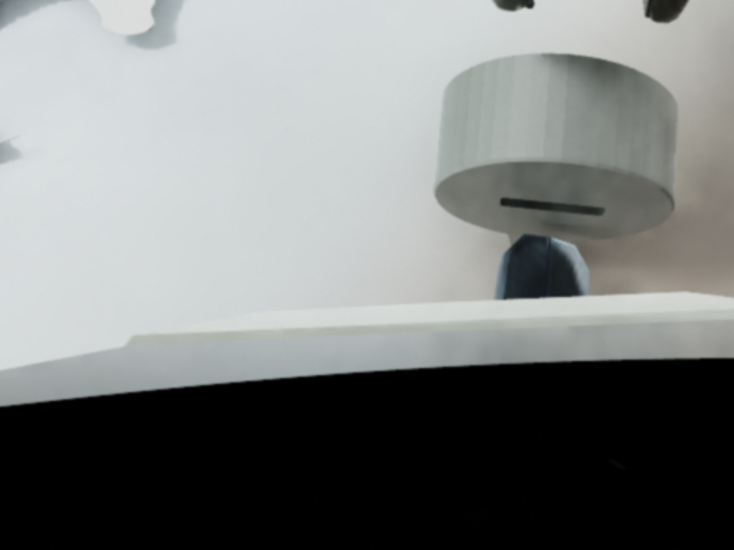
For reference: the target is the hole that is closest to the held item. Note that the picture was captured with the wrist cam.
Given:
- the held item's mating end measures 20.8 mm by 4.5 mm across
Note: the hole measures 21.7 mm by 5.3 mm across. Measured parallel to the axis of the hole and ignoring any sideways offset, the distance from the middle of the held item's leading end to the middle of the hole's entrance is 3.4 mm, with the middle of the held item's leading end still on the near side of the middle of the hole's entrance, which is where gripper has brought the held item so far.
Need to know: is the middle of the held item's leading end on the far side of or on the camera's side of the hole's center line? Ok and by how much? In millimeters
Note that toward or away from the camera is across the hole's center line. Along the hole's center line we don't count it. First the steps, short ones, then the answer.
Leading end at x=547, y=239, hole at x=552, y=206
Gap along the axis ≈ 3.4 mm
Pushed straight in, it lands at x=548, y=224
Its miss has a component of 18.0 px away from the camera
Scale that way ≈ 1.45 px/mm
Offset = 18.0 / 1.45 = 12.4 mm
Answer: 12.4 mm to the far side
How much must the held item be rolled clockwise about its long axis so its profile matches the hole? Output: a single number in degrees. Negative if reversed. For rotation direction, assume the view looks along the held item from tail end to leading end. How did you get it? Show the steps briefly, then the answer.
Across its leading end, its midline runs from x=518, y=232 to x=574, y=245
Matched to the hole, that would run from x=517, y=236 to x=576, y=242
So it's rolled about 15° clockwise
Answer: -15
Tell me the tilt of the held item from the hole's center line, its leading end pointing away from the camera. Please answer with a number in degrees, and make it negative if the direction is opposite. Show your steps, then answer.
If it were straight, the held item would be seen about 74° from end-on
It's seen about 66° from end-on
Its tail end leans 74 - 66 = 8° towards the camera, so its leading end points away from the camera
Answer: 8
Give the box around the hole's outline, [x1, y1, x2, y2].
[499, 197, 606, 216]
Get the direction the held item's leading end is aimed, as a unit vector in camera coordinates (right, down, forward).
[0.07, -0.95, 0.29]
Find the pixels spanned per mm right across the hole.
4.8
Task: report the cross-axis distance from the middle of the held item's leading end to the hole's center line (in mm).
12.4
